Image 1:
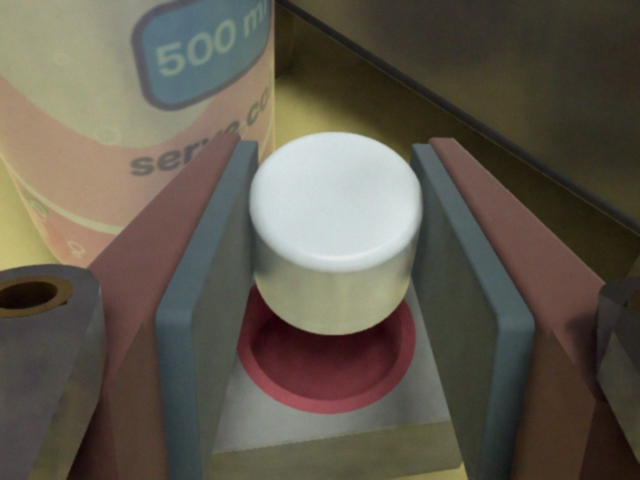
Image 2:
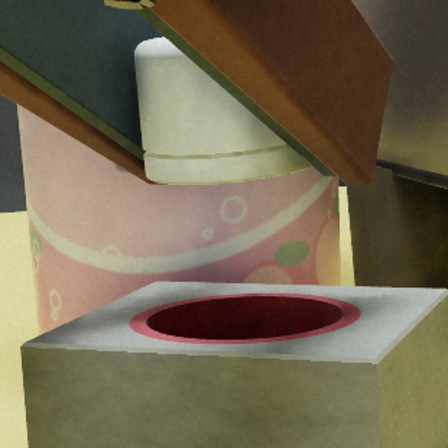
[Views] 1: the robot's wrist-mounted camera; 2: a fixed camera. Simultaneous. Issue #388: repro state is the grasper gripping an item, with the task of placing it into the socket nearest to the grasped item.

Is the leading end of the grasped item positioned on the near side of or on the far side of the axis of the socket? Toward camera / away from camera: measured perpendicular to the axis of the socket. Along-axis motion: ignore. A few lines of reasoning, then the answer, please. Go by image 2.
Image 2: bottom at (233, 168), socket at (245, 316)
Image 1: bottom at (332, 265), socket at (325, 328)
Let g be the gap along the axis, d the offset away from image 2's camera, and s the offset to the right in image 2
s ≈ -0.7 mm
In image 2 it looks 22.4 mm out along the axis: 0.98 g + 0.22 d = 22.4
In image 1 it looks 10.6 mm out along the axis: 0.52 g + 0.7 d + 0.48 s = 10.6
Solving: g = 23.2 mm, d = -1.6 mm
Answer: Near side

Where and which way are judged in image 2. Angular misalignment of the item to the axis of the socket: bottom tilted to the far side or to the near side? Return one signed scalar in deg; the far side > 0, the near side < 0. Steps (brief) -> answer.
If it were straight, the item would be seen about 84° from end-on
It's seen about 81° from end-on
Its top leans 84 - 81 = 3° to the near side, so its bottom points to the far side
Answer: 3

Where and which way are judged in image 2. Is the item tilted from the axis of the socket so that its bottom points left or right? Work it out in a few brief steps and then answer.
Bottom at (233, 168)
10 mm back along its center line: (226, 102)
If it were straight, that would be at (230, 101)
The difference has a component of 3.7 px left
At about 6.69 px/mm, that's 3.7 / 6.69 = 0.6 mm
Its top leans asin(0.6 / 10) = 3° that way, so its bottom points right
Answer: Right

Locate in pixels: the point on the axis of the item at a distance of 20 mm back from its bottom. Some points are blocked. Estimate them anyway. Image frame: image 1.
(336, 191)

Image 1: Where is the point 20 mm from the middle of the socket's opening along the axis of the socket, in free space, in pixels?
(330, 268)

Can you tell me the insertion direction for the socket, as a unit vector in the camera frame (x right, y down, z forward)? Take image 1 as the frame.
[-0.03, 0.63, 0.78]

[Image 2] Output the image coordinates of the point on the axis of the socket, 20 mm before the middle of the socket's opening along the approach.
(239, 188)

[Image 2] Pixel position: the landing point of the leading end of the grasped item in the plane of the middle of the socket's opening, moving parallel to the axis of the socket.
(240, 318)

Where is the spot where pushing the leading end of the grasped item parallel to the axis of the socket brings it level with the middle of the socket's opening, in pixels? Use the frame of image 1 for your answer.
(326, 336)

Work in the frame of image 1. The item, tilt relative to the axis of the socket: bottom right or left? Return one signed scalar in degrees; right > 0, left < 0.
1

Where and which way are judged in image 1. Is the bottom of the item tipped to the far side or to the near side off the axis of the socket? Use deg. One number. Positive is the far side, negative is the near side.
4

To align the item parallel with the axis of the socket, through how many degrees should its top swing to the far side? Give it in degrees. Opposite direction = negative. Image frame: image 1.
4
